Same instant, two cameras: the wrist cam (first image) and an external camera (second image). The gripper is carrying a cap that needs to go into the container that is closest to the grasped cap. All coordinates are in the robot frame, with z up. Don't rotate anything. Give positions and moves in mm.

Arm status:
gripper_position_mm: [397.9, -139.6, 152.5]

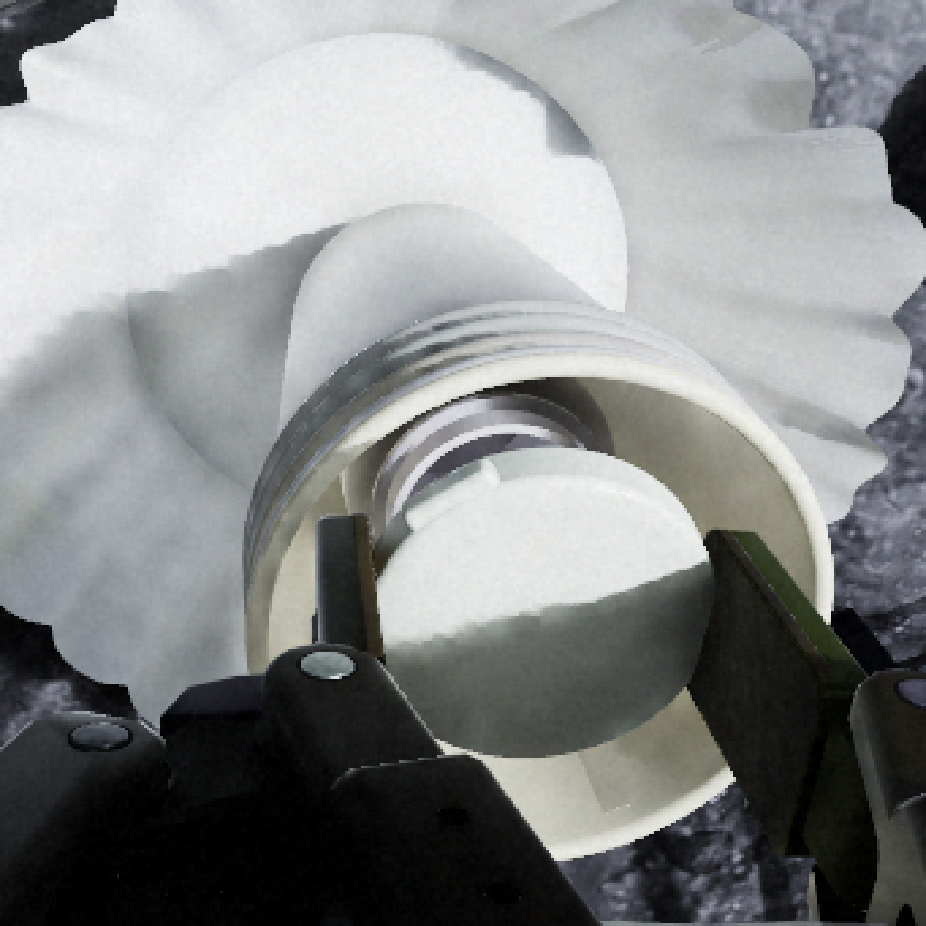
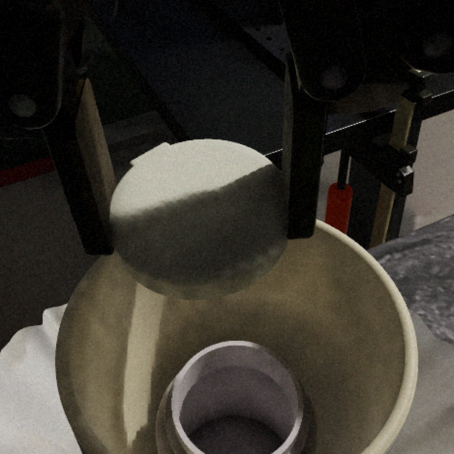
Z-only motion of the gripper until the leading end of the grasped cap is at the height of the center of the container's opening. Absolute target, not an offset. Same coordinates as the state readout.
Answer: [397.9, -139.6, 134.7]
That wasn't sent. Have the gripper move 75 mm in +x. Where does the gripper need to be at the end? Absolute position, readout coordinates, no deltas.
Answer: [472.9, -139.6, 152.5]
